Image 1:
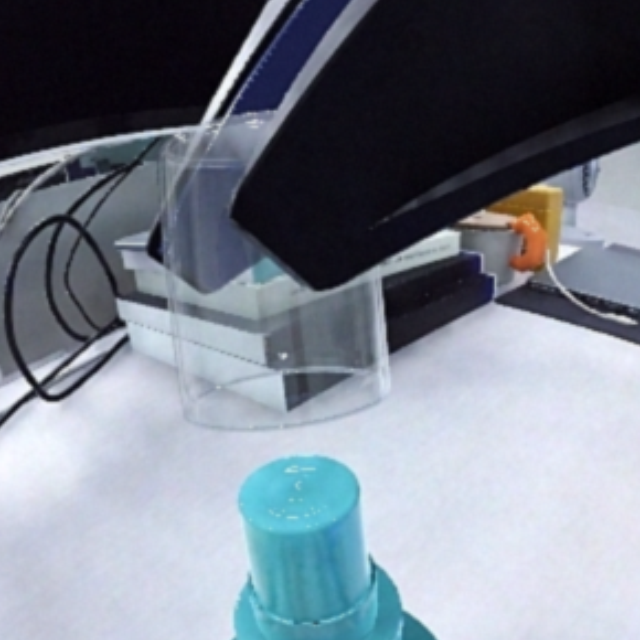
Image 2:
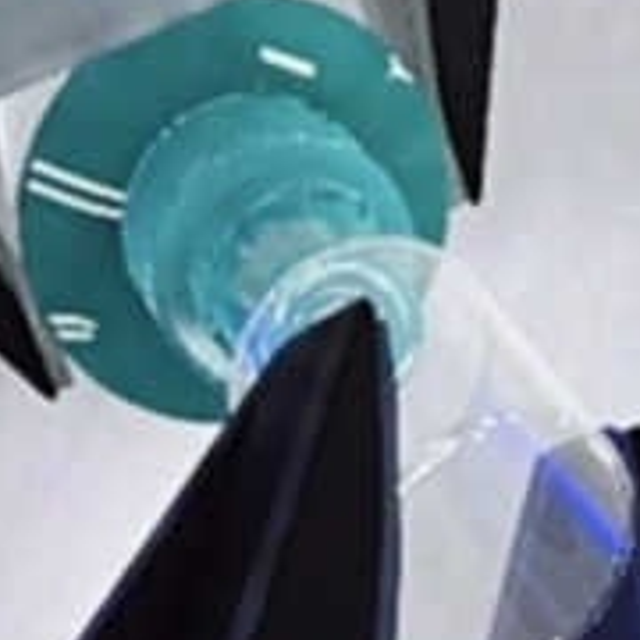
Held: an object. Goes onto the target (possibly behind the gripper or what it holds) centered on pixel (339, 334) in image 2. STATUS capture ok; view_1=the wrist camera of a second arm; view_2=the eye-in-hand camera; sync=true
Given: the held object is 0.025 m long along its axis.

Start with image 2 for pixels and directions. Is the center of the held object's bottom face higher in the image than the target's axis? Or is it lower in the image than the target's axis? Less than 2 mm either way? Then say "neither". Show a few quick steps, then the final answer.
Leading end at [363, 366], target at [339, 334]
Gap along the axis ≈ 13.0 mm
Pushed straight on, it lands at [328, 317]
Its miss has a component of 17.5 px toward the top of the picture
Scale that way ≈ 12.29 px/mm
Offset = 17.5 / 12.29 = 1.4 mm
Answer: neither
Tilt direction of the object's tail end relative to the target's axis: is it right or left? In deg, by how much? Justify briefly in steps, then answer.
Leading end at [363, 366]
20 mm back along its center line: [467, 511]
If it were straight, that would be at [433, 462]
The difference has a component of 36.8 px right
At about 15.26 px/mm, that's 36.8 / 15.26 = 2.4 mm
Its tail end leans asin(2.4 / 20) = 7° that way, so its leading end points left
Answer: 7 degrees right
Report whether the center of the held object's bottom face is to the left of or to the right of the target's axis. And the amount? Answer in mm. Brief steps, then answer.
Leading end at [363, 366], target at [339, 334]
Gap along the axis ≈ 13.0 mm
Pushed straight on, it lands at [328, 317]
Its miss has a component of 10.9 px left
Scale that way ≈ 12.17 px/mm
Offset = 10.9 / 12.17 = 0.9 mm
Answer: 0.9 mm left
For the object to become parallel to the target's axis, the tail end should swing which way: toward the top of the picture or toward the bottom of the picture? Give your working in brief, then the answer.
Leading end at [363, 366]
20 mm back along its center line: [467, 511]
If it were straight, that would be at [433, 462]
The difference has a component of 55.9 px toward the bottom of the picture
At about 15.63 px/mm, that's 55.9 / 15.63 = 3.6 mm
Its tail end leans asin(3.6 / 20) = 10° that way, so its leading end points toward the top of the picture
Answer: Up
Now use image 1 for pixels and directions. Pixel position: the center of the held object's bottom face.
[286, 395]
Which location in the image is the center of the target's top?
[297, 487]
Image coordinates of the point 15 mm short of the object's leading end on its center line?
[269, 242]
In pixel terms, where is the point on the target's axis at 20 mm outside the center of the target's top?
[278, 323]
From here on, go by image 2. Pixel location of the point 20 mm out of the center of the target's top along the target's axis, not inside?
[397, 415]
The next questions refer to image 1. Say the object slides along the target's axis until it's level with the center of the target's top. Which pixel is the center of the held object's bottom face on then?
[298, 497]
